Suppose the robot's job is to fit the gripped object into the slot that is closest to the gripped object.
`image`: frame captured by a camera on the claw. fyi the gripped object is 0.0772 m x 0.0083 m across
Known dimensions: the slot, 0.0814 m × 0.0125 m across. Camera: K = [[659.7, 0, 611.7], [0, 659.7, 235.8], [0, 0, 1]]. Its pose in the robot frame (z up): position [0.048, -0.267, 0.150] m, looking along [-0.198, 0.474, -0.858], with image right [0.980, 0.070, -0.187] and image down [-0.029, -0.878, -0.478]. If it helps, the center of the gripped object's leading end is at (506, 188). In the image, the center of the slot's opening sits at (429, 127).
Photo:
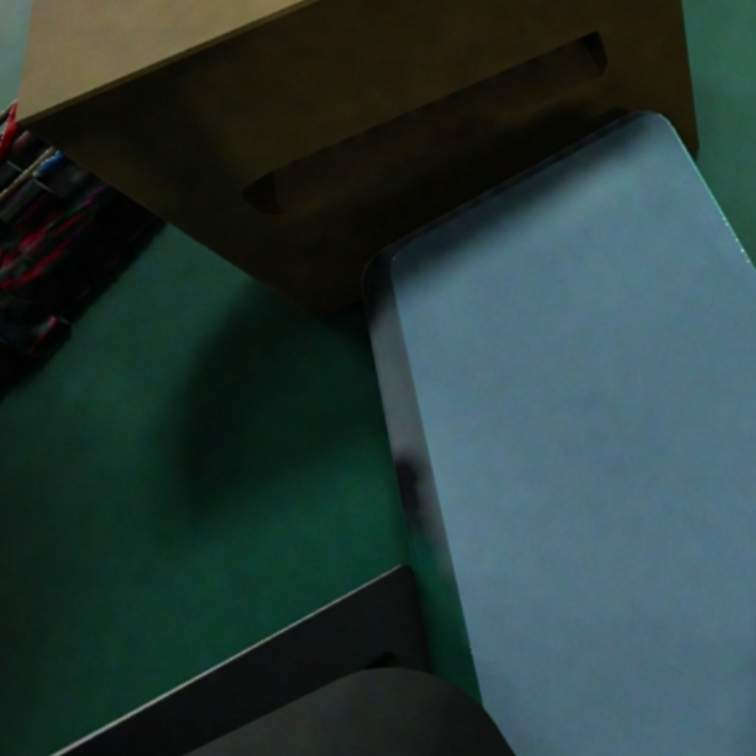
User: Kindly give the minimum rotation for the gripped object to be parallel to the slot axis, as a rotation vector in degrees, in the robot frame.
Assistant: [1, 0, 0]
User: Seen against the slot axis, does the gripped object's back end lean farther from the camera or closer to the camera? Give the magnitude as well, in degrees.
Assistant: Closer, 0.8 degrees
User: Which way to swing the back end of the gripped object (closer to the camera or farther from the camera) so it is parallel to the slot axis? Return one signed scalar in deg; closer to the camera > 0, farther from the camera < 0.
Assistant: -0.8
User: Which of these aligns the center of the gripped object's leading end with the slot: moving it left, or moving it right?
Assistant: Left
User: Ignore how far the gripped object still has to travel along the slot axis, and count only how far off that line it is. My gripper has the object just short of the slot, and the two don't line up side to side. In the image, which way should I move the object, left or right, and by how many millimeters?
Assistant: Left, 11.5 mm
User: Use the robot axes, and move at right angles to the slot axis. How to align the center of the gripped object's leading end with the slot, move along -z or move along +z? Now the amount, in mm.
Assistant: +z, 16.1 mm
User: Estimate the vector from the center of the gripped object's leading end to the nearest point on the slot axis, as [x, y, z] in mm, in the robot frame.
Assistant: [-8.1, -3.9, 16.1]
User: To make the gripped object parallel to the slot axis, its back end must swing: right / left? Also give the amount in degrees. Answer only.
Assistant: Right, 0.5 degrees
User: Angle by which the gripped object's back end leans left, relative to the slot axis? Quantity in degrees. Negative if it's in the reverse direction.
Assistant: 0.5
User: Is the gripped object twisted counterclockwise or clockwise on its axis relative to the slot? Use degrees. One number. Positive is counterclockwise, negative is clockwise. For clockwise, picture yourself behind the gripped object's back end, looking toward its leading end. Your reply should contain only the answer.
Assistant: 8.3
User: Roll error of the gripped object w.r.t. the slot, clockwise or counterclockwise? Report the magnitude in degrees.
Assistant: Counterclockwise, 8.3 degrees
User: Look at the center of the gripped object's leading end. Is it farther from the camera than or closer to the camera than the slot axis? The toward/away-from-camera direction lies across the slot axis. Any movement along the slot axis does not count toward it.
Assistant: Farther
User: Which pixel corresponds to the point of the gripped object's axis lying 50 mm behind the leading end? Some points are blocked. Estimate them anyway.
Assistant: (579, 387)
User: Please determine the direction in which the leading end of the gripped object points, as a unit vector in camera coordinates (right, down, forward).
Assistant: [-0.35, -0.77, 0.53]
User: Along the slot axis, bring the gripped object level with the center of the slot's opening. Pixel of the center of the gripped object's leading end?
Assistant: (494, 154)
